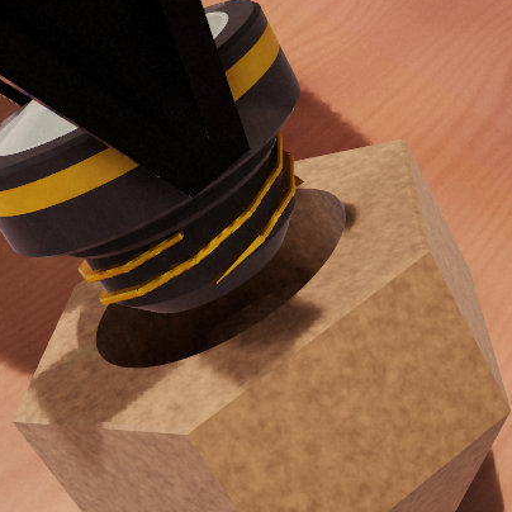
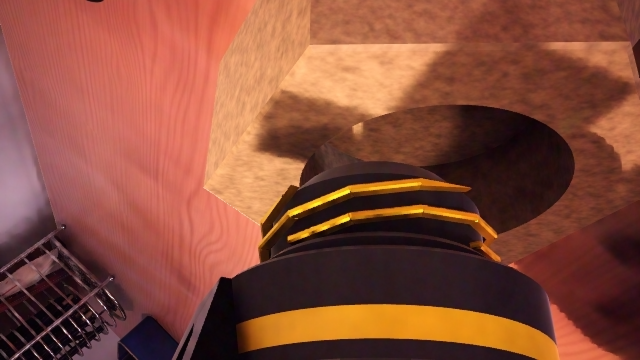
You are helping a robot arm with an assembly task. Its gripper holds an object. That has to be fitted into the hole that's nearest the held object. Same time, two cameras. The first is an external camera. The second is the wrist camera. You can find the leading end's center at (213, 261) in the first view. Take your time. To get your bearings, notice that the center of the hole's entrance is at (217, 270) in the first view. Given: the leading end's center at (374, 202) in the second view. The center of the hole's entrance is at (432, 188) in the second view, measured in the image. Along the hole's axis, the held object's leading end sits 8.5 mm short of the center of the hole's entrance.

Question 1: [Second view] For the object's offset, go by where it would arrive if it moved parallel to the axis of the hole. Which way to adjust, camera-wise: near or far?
Far.
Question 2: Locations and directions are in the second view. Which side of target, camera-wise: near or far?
Near.
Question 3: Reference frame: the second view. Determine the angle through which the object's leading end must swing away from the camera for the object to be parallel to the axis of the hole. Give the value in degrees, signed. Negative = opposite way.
1
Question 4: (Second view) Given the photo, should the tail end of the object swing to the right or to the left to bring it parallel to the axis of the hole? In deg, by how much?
1° right
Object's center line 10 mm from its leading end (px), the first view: (184, 213)
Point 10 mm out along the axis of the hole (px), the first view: (190, 228)
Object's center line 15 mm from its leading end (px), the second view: (376, 282)
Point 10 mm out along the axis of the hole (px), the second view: (437, 234)
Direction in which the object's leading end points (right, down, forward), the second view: [0.03, -0.86, 0.51]
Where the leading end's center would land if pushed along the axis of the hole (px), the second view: (372, 161)
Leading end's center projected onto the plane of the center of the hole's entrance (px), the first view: (237, 301)
